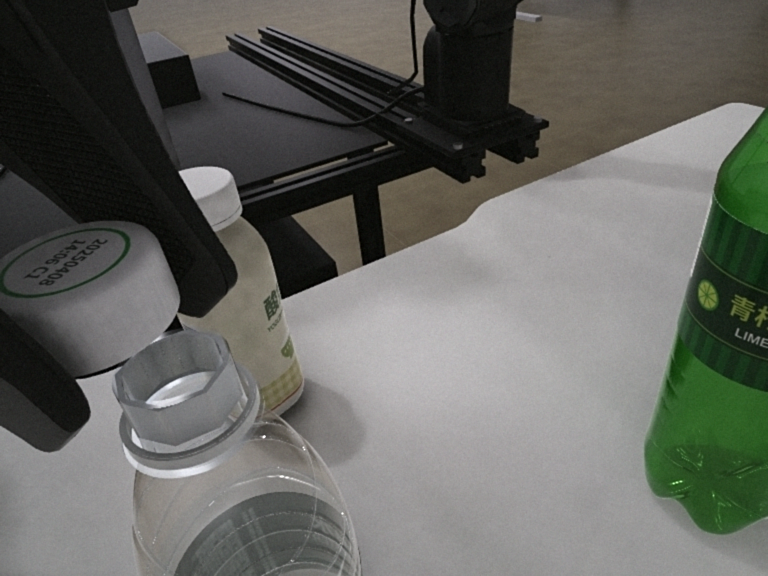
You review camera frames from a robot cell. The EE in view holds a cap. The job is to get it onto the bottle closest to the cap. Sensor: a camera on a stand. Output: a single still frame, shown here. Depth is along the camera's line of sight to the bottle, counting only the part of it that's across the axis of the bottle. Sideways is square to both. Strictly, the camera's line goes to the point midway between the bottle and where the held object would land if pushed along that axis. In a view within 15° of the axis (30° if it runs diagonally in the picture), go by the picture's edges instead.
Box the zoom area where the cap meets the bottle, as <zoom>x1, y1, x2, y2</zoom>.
<zoom>0, 246, 330, 576</zoom>
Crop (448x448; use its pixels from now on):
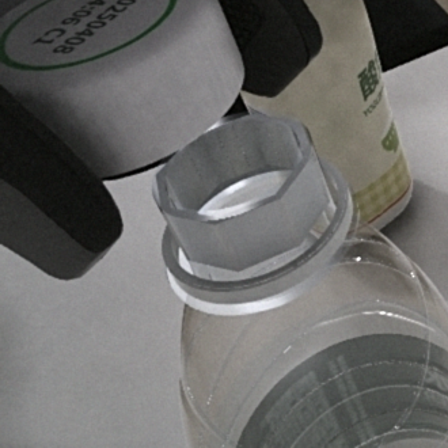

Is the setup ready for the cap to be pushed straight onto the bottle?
No. Move the cap 8.8 mm right and 1.2 mm to the far side. Then guide it straight on.

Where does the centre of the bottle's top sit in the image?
(232, 161)

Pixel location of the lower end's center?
(134, 102)

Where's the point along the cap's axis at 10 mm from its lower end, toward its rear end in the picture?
(103, 45)

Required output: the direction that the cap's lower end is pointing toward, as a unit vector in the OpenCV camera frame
[0.10, 0.80, 0.59]

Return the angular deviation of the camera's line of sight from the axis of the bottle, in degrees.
52

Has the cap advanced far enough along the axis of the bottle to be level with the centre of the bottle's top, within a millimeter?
no

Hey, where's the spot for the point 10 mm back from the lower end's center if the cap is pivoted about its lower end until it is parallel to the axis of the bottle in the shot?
(104, 45)

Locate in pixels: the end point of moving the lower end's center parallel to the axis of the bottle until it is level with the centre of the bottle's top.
(179, 190)

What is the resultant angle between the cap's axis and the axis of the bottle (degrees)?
0

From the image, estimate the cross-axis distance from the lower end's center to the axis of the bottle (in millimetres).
8.9
